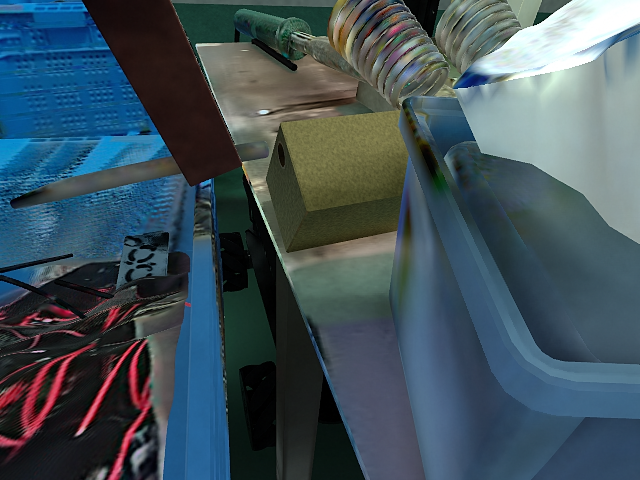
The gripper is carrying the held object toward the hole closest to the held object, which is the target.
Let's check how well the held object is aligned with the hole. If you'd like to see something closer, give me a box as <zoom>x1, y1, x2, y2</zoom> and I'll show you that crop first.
<zoom>210, 100, 310, 200</zoom>
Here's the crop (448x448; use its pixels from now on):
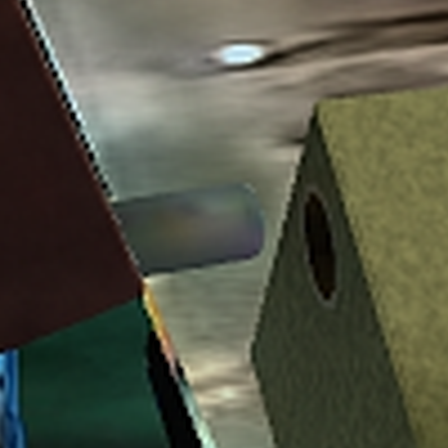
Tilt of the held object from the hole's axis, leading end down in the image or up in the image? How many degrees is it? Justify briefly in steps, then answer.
Leading end at x=262, y=216
10 mm back along its center line: x=142, y=240
If it were straight, that would be at x=142, y=231
The difference has a component of 9.1 px down in the image
At about 12.74 px/mm, that's 9.1 / 12.74 = 0.7 mm
Its back end leans asin(0.7 / 10) = 4° that way, so its leading end points up in the image
Answer: up, 4°
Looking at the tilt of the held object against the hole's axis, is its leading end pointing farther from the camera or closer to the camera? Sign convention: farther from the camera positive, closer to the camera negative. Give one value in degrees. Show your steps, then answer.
Leading end at x=262, y=216
10 mm back along its center line: x=142, y=240
If it were straight, that would be at x=142, y=231
The difference has a component of 1.2 px farther from the camera
At about 2.29 px/mm, that's 1.2 / 2.29 = 0.5 mm
Its back end leans asin(0.5 / 10) = 3° that way, so its leading end points closer to the camera
Answer: -3
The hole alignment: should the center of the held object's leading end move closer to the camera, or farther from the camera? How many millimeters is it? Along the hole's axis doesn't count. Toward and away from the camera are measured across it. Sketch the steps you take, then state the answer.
Leading end at x=262, y=216, hole at x=319, y=246
Gap along the axis ≈ 5.0 mm
Pushed straight in, it lands at x=321, y=209
Its miss has a component of 6.8 px closer to the camera
Scale that way ≈ 3.2 px/mm
Offset = 6.8 / 3.2 = 2.1 mm
Answer: farther, 2.1 mm
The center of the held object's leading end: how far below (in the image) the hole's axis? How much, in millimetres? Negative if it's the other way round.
-3.0
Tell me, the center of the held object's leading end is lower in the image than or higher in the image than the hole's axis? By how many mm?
higher, 3.0 mm
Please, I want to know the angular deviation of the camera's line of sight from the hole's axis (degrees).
75°
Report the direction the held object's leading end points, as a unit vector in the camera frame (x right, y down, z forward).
[0.94, -0.24, 0.25]
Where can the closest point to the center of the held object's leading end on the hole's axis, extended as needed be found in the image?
x=261, y=254
